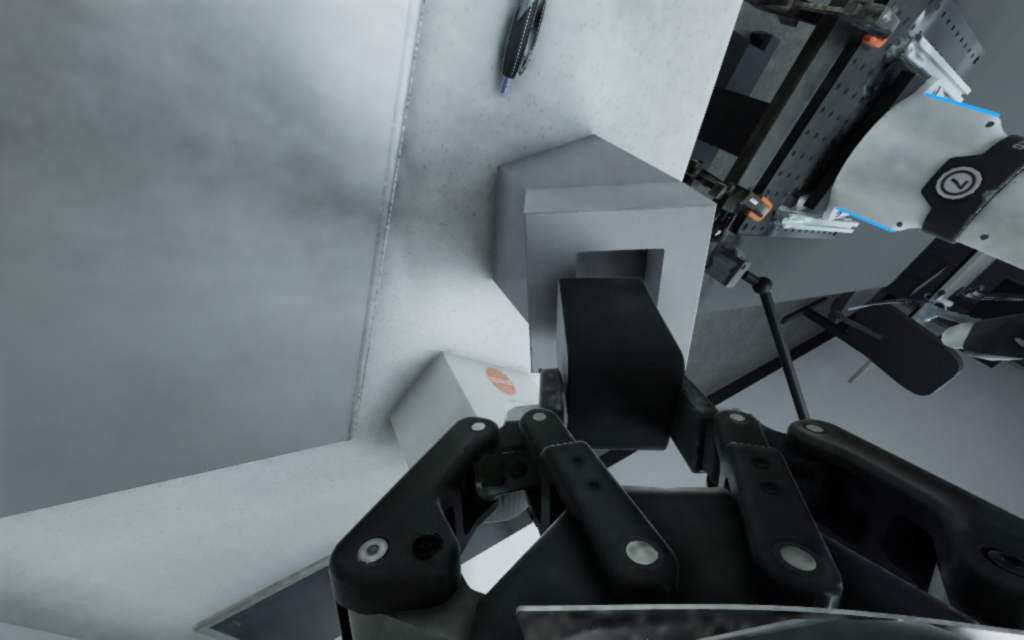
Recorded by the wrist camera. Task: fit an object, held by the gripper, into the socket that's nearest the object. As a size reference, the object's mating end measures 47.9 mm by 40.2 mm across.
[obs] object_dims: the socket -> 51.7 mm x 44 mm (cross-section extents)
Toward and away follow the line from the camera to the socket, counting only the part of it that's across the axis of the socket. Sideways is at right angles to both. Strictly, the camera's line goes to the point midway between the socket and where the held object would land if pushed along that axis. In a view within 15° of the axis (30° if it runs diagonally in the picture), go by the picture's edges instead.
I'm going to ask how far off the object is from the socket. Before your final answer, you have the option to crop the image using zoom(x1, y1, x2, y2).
zoom(450, 170, 750, 470)
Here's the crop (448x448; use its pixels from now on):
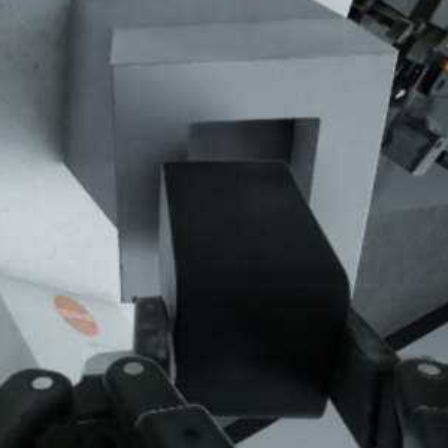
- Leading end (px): [216, 214]
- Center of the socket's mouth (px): [249, 188]
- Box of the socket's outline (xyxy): [186, 116, 321, 250]
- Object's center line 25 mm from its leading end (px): [225, 253]
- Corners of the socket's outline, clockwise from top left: [188, 122], [321, 116], [303, 248], [186, 250]
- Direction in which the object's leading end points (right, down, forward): [0.05, -0.50, 0.86]
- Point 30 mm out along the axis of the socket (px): [265, 230]
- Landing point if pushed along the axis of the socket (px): [213, 205]
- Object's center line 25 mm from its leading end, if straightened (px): [225, 252]
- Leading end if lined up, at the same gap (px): [252, 197]
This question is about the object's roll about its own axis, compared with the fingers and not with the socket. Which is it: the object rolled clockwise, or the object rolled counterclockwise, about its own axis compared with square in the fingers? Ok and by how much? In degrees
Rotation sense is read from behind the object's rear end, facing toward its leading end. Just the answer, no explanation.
Clockwise, 0.4°
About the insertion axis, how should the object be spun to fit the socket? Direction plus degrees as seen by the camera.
CCW 1.9°
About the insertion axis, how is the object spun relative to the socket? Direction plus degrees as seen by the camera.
CW 1.9°
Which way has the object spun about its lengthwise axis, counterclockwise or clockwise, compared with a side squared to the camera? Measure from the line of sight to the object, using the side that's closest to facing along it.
Clockwise
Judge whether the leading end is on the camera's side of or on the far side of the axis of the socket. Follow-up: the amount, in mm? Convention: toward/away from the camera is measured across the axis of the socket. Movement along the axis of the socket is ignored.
Far side, 2.4 mm
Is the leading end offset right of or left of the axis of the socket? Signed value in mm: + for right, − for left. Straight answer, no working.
-13.7
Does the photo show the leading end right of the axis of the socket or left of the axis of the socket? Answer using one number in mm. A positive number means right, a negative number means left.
-13.7
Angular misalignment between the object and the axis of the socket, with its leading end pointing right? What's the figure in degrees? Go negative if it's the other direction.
0.1
